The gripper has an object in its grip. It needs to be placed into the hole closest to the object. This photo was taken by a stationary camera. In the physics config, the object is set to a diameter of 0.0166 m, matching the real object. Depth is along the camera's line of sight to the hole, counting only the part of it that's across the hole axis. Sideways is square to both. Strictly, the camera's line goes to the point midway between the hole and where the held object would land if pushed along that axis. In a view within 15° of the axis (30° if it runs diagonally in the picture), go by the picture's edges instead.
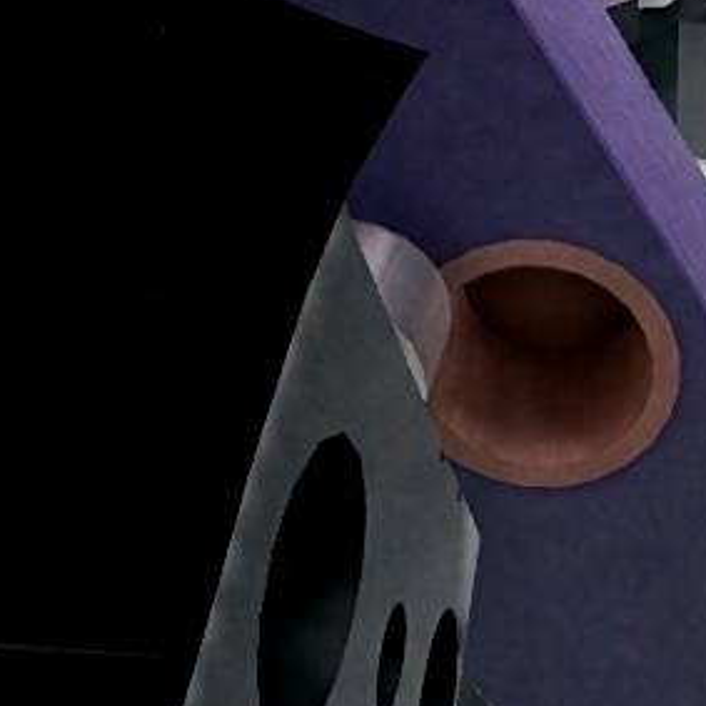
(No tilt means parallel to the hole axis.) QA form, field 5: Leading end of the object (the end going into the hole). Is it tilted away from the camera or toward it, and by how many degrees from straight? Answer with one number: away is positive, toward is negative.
-7°
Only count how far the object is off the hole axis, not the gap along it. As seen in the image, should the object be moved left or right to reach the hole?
Right
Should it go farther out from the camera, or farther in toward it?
Farther out from the camera, 2 mm.
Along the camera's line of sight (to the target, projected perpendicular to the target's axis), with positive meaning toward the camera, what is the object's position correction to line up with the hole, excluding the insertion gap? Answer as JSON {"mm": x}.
{"mm": -2}
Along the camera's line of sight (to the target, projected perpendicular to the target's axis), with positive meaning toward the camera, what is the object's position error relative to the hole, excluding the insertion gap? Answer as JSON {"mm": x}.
{"mm": 2}
